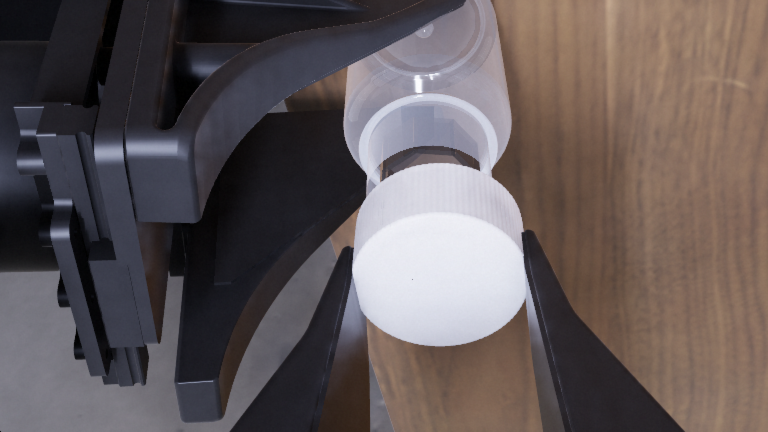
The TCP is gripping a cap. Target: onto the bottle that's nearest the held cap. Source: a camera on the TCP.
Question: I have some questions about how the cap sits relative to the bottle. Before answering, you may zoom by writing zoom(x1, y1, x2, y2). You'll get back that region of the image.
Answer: zoom(280, 20, 610, 350)
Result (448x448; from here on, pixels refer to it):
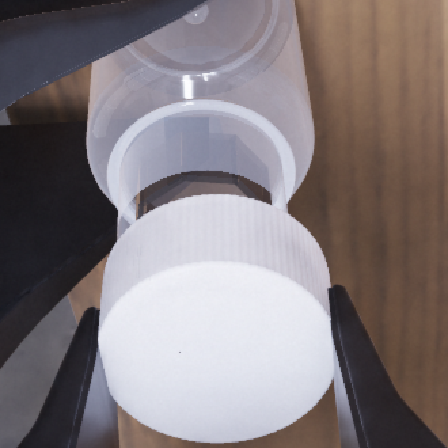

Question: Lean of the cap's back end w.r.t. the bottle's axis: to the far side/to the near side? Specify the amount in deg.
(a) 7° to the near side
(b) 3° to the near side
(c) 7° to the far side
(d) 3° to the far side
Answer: a

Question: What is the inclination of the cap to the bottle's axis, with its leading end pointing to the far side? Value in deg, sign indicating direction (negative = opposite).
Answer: 7

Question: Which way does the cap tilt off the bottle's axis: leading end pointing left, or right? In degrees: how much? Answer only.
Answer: Right, 1°

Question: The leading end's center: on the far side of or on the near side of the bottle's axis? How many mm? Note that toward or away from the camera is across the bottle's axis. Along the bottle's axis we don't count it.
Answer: Near side, 10.3 mm

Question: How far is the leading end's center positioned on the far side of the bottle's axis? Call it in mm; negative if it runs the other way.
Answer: -10.3

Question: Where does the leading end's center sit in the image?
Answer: [215, 287]

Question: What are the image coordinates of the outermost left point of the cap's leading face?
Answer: [103, 290]

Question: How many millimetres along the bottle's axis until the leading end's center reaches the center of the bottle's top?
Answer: 25.9 mm

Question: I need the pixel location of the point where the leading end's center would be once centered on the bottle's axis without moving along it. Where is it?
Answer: [208, 330]
